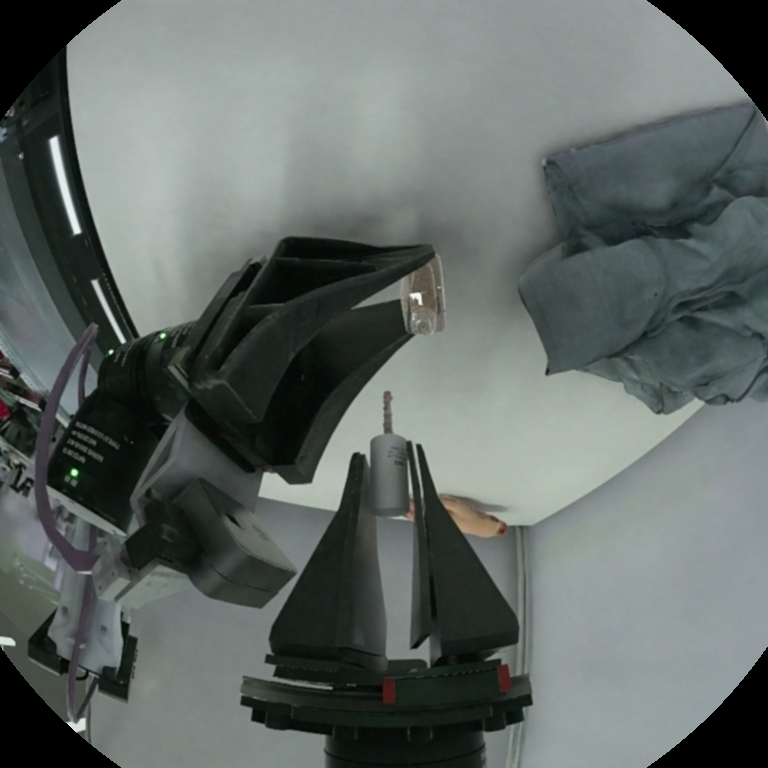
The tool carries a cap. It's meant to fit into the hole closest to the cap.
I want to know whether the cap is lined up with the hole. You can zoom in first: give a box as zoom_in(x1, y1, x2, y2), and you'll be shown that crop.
zoom_in(320, 290, 510, 480)
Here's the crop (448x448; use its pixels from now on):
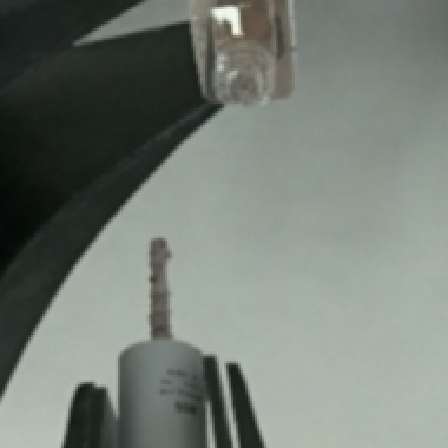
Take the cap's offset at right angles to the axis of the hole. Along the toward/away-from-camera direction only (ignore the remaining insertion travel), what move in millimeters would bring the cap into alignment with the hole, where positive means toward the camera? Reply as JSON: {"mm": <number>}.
{"mm": 20}
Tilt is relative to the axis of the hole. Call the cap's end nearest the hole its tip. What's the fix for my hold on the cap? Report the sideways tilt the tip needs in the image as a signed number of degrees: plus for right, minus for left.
5.4°
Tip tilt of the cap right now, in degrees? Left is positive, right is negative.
+5.4°
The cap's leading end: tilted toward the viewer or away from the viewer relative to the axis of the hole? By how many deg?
toward, 1.4 degrees
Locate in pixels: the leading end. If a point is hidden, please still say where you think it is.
(159, 239)
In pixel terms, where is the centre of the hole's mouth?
(244, 90)
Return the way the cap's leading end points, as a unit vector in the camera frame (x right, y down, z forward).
[-0.01, -0.79, 0.62]
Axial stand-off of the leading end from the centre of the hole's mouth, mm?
21 mm
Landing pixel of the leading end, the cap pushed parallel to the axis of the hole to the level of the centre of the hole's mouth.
(166, 159)
